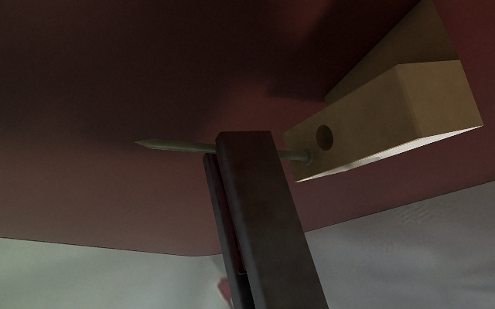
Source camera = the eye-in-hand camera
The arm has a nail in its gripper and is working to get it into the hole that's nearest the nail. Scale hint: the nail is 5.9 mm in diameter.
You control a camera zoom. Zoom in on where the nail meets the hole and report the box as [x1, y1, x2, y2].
[260, 100, 360, 200]
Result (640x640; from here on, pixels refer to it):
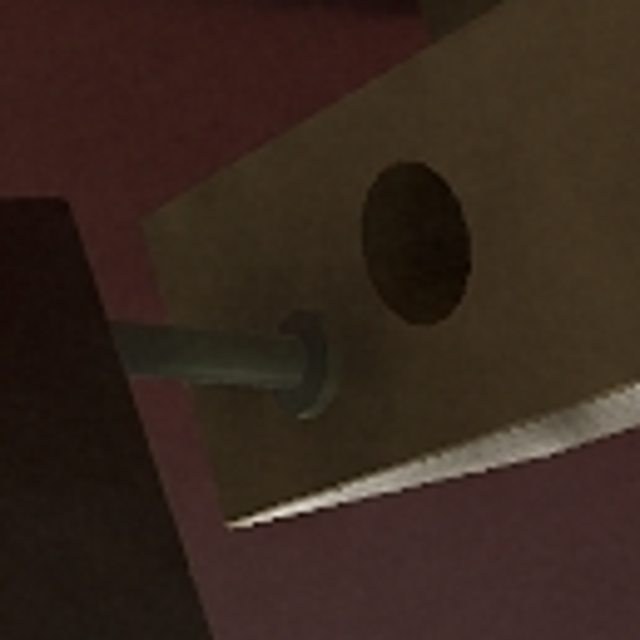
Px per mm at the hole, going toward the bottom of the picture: 18.4
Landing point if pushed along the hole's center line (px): (364,353)
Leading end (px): (311,363)
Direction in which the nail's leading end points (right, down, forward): [0.91, 0.07, 0.40]
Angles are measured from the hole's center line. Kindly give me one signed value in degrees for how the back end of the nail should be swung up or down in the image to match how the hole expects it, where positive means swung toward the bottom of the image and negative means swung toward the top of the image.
+14°
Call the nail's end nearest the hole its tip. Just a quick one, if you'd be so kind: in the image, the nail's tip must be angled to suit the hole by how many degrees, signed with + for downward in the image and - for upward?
-14°
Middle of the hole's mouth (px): (414,243)
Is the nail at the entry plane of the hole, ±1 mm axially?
No
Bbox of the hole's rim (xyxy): [361, 160, 470, 327]
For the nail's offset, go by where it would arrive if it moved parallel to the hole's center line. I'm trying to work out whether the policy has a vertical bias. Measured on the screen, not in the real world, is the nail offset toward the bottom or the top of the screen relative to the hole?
Bottom
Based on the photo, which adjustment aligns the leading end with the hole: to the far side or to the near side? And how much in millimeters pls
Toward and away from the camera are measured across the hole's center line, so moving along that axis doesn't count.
6.1 mm to the near side
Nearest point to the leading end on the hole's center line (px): (359,253)
